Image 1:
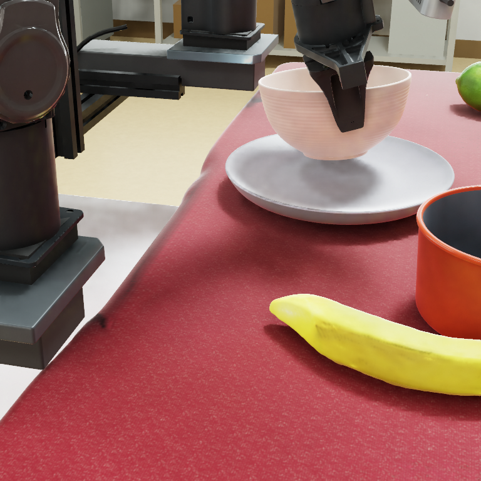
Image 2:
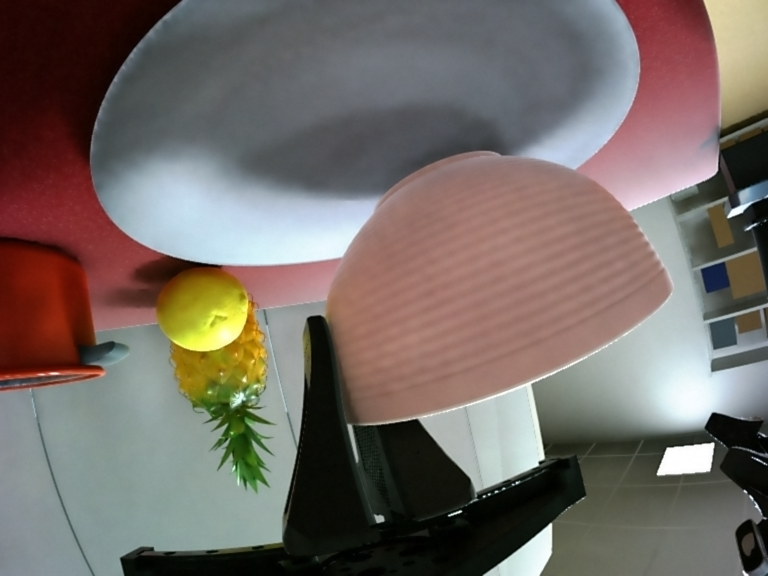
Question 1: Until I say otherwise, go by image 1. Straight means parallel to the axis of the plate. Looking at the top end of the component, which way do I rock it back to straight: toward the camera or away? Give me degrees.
Toward the camera, 5.6°
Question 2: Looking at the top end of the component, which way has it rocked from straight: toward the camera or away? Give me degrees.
Away from the camera, 5.6°
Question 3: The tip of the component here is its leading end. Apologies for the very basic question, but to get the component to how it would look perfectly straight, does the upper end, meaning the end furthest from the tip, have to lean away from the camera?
No
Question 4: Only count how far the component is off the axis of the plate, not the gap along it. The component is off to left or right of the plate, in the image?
Left
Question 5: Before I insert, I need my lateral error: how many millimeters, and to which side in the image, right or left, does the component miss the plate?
3.4 mm, left
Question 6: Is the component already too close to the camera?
No
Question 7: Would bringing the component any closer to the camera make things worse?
No
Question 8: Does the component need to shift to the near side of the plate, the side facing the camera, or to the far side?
near
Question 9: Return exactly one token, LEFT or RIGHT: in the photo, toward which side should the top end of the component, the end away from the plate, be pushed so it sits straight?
RIGHT
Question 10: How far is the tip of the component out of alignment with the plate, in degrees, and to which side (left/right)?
5.8 degrees, right
